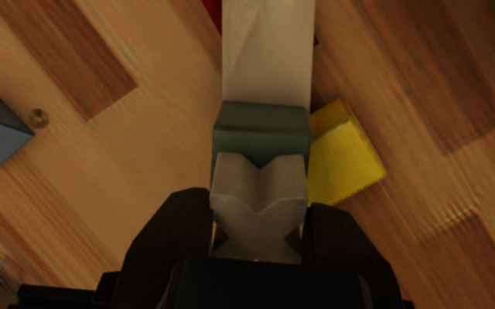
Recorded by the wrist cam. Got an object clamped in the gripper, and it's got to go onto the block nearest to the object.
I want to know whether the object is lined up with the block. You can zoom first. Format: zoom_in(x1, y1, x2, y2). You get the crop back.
zoom_in(140, 60, 360, 280)
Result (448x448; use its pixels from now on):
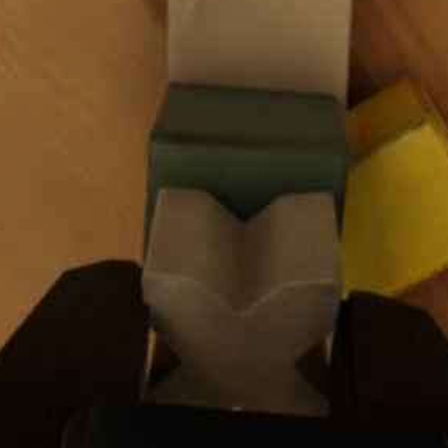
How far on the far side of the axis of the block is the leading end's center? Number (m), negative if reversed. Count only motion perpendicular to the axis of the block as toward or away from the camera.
0.0035
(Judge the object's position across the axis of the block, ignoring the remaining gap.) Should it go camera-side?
Yes.
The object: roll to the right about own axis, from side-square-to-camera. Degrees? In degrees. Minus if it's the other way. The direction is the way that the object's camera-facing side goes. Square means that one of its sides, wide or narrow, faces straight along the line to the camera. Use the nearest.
0
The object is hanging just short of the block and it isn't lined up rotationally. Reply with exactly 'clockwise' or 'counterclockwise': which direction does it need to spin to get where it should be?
clockwise
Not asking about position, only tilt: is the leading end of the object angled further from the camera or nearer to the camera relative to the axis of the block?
Nearer
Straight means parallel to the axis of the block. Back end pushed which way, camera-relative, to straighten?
Toward the camera.
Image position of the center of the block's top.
(242, 237)
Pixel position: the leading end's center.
(243, 265)
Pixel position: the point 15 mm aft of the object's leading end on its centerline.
(240, 321)
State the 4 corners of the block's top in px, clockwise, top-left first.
(148, 131), (353, 147), (330, 336), (138, 321)
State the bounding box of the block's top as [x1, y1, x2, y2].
[138, 131, 353, 336]
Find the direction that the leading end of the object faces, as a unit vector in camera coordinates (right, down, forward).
[0.04, -0.44, 0.90]
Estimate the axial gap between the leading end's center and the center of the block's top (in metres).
0.0021
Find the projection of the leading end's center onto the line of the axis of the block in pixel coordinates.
(242, 242)
